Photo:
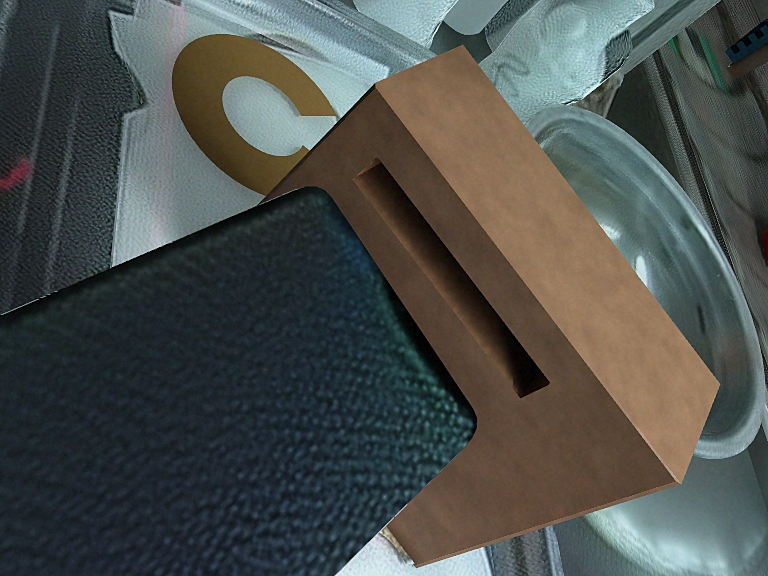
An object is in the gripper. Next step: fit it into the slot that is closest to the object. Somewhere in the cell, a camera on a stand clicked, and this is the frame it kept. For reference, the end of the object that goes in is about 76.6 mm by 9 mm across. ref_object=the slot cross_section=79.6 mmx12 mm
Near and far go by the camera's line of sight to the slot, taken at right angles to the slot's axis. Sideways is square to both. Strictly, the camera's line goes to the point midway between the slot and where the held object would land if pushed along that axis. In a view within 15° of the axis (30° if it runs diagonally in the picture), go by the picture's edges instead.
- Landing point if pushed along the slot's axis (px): (441, 267)
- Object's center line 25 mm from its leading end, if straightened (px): (340, 355)
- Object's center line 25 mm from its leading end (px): (329, 351)
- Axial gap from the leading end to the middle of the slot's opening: 25.7 mm

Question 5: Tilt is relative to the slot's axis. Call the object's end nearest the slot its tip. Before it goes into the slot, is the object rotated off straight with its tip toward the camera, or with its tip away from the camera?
It's rotated with its tip toward the camera.

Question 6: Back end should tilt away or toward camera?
toward
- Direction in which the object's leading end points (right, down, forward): [0.63, -0.39, 0.67]

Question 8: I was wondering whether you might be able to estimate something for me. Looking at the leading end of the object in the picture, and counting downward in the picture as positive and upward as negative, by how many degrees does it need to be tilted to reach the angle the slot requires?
-6°
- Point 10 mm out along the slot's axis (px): (433, 295)
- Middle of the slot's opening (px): (450, 280)
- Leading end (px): (395, 308)
